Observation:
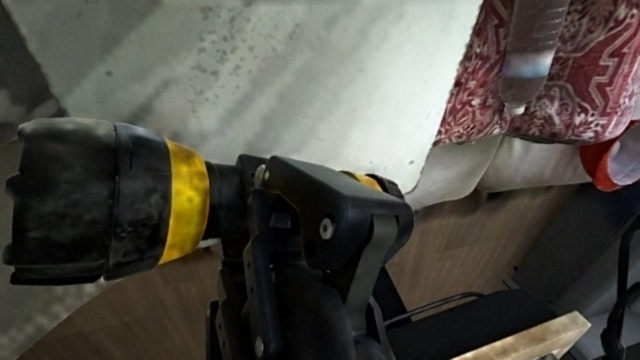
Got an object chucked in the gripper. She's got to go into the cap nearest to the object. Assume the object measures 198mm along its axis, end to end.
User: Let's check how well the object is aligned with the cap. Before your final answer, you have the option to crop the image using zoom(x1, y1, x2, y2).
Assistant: zoom(110, 30, 420, 340)
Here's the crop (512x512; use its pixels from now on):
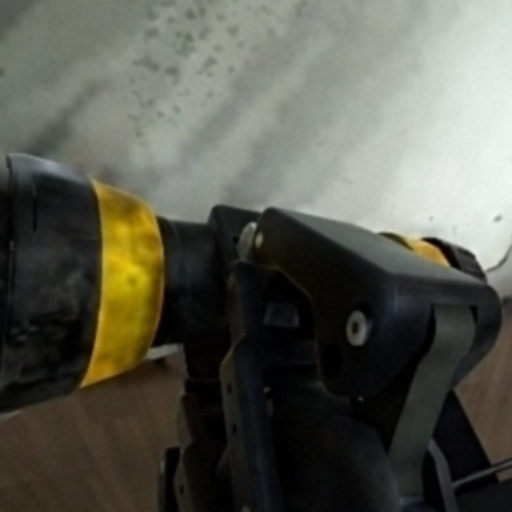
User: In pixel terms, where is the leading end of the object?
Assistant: (416, 284)
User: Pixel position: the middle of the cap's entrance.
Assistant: (423, 285)
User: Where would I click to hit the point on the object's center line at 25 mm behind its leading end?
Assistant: (382, 284)
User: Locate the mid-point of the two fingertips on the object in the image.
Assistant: (219, 263)
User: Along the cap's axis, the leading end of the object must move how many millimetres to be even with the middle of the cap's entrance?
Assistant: 8.1 mm
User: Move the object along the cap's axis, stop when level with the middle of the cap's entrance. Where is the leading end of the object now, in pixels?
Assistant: (426, 286)
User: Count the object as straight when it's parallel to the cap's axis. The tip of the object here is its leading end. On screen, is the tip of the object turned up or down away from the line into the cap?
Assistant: up
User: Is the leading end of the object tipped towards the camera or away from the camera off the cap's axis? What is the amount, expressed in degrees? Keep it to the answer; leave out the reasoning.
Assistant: 2.7 deg away
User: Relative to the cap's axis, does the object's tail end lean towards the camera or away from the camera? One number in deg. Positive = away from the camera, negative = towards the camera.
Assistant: -2.7
